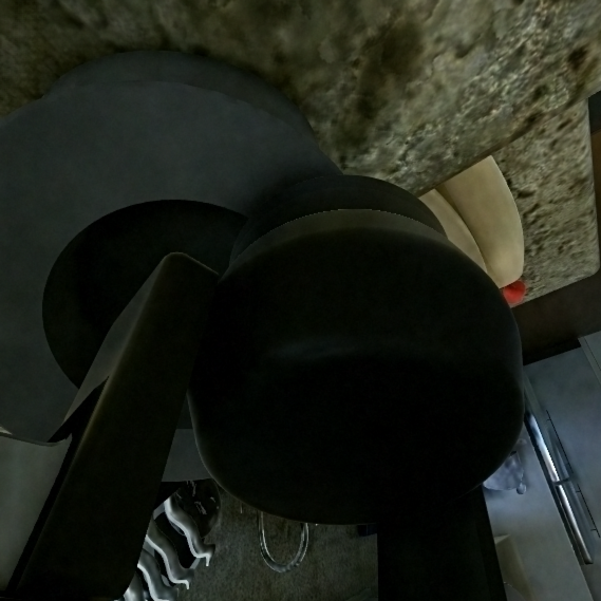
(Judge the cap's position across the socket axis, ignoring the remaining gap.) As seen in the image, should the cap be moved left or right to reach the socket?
Left

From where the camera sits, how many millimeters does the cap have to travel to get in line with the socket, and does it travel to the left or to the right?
33.9 mm, to the left

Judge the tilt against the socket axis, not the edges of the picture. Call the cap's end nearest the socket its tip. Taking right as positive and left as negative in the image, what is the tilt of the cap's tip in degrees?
14°

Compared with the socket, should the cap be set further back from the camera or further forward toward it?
Further back

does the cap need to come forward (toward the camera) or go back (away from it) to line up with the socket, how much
back, 4.7 mm

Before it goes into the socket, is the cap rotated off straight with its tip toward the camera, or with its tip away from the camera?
It's rotated with its tip toward the camera.
